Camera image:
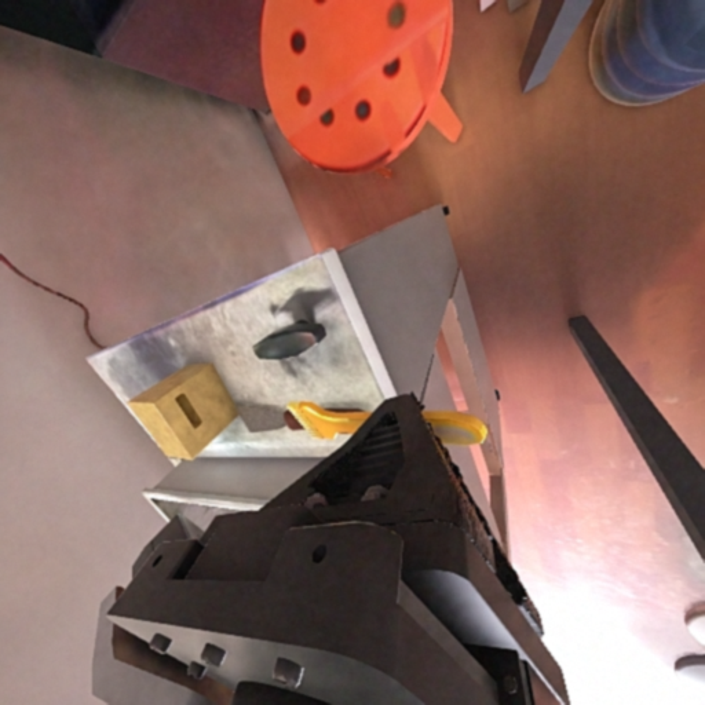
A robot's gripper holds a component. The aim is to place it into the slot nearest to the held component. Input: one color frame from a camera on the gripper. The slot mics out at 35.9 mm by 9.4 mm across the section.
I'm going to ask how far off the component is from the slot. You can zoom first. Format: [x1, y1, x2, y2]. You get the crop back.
[100, 280, 460, 640]
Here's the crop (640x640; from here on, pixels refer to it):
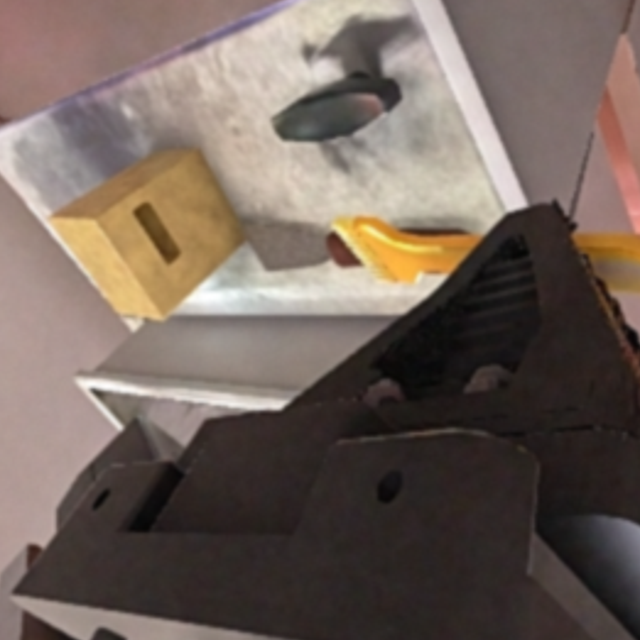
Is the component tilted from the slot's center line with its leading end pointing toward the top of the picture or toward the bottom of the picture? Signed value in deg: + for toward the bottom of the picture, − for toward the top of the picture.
+0.1
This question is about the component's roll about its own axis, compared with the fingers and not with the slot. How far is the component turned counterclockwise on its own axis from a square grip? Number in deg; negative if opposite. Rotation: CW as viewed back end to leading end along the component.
-0.7
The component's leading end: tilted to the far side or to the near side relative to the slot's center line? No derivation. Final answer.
Far side
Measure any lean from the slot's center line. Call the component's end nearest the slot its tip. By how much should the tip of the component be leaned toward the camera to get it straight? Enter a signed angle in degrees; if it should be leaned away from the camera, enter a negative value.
21.2°
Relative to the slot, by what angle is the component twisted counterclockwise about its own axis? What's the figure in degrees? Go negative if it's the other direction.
+6.2
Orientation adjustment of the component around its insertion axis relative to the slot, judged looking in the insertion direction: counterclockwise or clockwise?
clockwise
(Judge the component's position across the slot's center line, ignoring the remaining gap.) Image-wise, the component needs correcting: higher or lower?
Higher
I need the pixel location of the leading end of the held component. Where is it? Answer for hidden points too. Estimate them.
x=359, y=249
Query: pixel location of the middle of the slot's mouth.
x=158, y=233
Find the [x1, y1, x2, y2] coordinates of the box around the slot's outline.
[132, 201, 180, 263]
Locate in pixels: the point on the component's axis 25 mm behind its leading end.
x=396, y=251
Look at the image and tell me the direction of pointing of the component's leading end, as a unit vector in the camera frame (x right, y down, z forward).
[-0.66, 0.15, 0.74]
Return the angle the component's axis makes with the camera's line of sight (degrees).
31.6
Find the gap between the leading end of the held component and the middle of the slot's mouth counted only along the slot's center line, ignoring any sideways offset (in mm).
129.0
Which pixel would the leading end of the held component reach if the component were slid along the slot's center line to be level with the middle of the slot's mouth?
x=156, y=238
